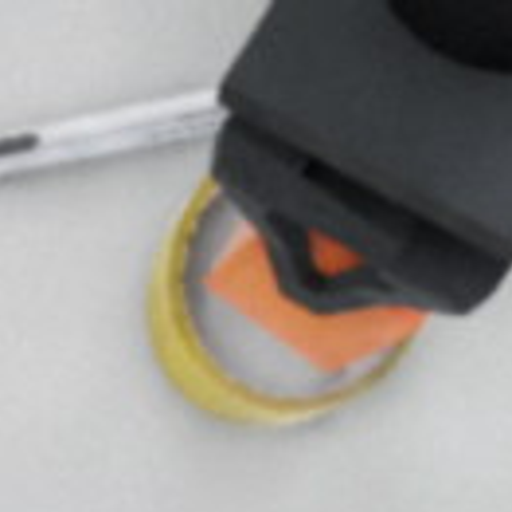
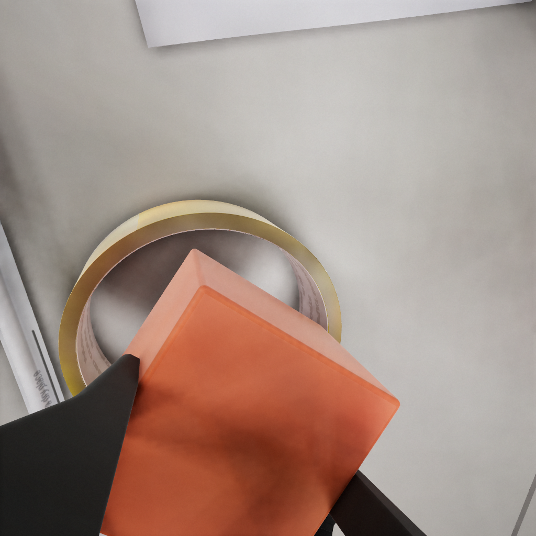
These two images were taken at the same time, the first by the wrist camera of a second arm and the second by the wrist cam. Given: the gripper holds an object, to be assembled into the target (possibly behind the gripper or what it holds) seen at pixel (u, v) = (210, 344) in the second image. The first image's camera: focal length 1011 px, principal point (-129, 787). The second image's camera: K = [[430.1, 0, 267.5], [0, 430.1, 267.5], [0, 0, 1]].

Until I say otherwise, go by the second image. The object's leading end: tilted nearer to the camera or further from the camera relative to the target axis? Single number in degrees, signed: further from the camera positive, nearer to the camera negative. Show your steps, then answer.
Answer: If it were straight, the object would be seen about 29° from end-on
It's seen about 23° from end-on
Its rear end leans 29 - 23 = 6° nearer to the camera, so its leading end points further from the camera
=> 6
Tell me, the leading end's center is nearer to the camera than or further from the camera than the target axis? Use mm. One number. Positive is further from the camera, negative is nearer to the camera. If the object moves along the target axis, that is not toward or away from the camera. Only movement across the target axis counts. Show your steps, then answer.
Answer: The second image: leading end at (215, 357), target at (210, 344)
The first image: leading end at (307, 265), target at (304, 268)
Let g be the gap along the axis, d the offset away from the second image's camera, and s the offset to the right in the second image
s ≈ 0.7 mm
In the second image it looks 4.2 mm out along the axis: 0.45 g + 0.89 d = 4.2
In the first image it looks 1.2 mm out along the axis: 0.42 g - 0.79 d - 0.45 s = 1.2
Solving: g = 6.4 mm, d = 1.5 mm
=> 1.5
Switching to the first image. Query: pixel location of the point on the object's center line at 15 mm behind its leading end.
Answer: (331, 246)
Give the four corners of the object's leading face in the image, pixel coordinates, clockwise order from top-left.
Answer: (289, 146), (414, 245), (324, 379), (199, 284)
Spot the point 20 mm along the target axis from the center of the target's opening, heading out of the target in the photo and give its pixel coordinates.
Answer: (329, 246)
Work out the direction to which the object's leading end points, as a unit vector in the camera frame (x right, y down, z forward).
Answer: [-0.06, -0.14, 0.99]
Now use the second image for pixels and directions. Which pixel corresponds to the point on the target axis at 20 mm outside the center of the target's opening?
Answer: (217, 377)
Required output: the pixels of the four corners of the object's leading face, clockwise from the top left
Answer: (190, 244), (324, 326), (237, 458), (97, 392)
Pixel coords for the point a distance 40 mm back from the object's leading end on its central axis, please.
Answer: (230, 430)
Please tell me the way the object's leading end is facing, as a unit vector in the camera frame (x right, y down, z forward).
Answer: [-0.20, -0.18, 0.96]
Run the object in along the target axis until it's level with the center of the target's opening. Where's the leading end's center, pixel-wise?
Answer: (213, 348)
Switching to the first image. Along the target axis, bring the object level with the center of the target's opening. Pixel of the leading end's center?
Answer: (299, 272)
